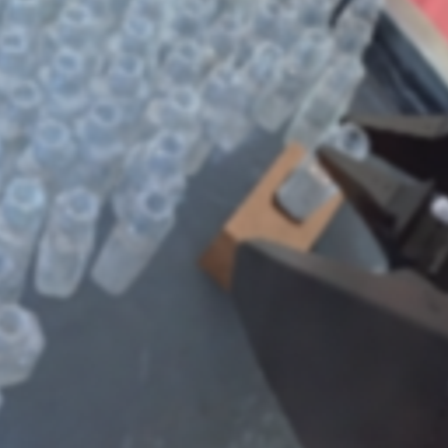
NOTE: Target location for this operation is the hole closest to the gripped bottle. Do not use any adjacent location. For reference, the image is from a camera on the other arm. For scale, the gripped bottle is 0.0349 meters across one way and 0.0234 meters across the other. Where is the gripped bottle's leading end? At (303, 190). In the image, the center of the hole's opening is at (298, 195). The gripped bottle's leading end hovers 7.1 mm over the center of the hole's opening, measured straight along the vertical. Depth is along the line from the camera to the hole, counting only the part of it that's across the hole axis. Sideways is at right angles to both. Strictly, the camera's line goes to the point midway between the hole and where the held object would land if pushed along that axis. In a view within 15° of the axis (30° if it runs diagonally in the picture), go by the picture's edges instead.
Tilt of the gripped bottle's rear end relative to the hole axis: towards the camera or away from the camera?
Towards
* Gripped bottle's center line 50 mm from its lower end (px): (331, 162)
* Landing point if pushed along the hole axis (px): (298, 196)
